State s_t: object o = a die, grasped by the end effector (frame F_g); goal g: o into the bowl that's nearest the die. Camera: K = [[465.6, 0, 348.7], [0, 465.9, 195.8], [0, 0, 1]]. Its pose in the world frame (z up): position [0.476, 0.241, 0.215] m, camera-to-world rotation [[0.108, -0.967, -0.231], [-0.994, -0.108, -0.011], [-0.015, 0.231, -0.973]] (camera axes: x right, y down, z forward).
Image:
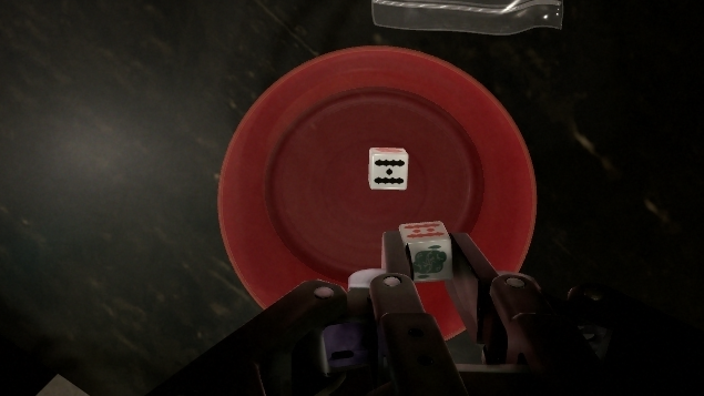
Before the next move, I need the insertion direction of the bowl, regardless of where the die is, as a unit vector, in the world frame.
[0.00, 0.00, -1.00]
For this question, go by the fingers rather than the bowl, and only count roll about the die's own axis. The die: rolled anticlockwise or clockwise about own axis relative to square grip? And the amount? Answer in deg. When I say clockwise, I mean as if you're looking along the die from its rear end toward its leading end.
8 deg anticlockwise
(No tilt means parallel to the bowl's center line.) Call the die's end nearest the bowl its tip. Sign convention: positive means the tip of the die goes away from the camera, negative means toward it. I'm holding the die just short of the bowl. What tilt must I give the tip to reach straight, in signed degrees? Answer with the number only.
5
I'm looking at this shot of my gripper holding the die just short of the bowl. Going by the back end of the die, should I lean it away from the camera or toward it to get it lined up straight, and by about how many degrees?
Toward the camera, 5°
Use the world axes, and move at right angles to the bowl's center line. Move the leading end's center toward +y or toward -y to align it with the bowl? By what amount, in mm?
17.8 mm +y
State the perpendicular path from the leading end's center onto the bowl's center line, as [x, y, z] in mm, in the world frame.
[7.6, 17.8, 0.0]
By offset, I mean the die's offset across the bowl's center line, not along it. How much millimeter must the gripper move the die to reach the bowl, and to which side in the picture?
13.3 mm to the left
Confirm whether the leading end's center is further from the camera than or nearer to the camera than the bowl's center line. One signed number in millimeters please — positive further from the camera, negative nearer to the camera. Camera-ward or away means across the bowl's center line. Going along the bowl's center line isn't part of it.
14.1
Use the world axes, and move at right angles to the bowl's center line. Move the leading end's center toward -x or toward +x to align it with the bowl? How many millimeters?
7.6 mm +x
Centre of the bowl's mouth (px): [375, 213]
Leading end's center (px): [421, 241]
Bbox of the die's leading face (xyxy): [398, 218, 444, 263]
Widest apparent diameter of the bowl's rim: 311 px
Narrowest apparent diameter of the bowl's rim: 301 px
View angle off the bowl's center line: 16 deg
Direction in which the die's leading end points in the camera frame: [-0.01, -0.32, 0.95]
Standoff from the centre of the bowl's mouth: 4.5 mm
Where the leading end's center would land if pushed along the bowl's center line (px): [420, 237]
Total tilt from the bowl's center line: 5 deg
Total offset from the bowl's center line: 19.4 mm
